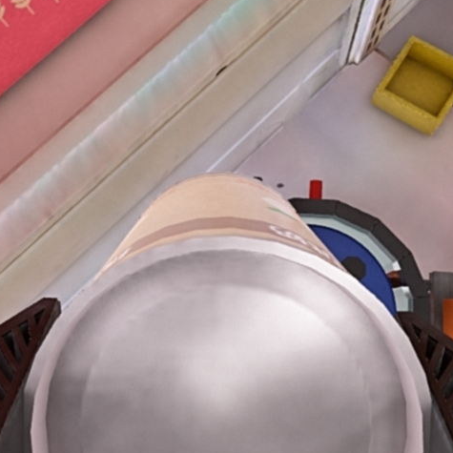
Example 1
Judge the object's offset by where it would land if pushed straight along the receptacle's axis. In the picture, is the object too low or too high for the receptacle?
It's too high in the picture.

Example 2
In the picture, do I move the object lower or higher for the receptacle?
Move it lower in the picture.

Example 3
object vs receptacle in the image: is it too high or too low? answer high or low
high

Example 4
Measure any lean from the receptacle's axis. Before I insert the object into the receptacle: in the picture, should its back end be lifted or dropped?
Lifted

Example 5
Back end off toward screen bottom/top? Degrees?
Toward screen bottom, 20°

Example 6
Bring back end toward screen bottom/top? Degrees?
Toward screen top, 20°

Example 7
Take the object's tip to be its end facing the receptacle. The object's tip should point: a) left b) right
b

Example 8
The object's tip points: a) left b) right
a

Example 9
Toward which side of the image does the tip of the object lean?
Left

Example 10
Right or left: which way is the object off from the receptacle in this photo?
It's off to the left.
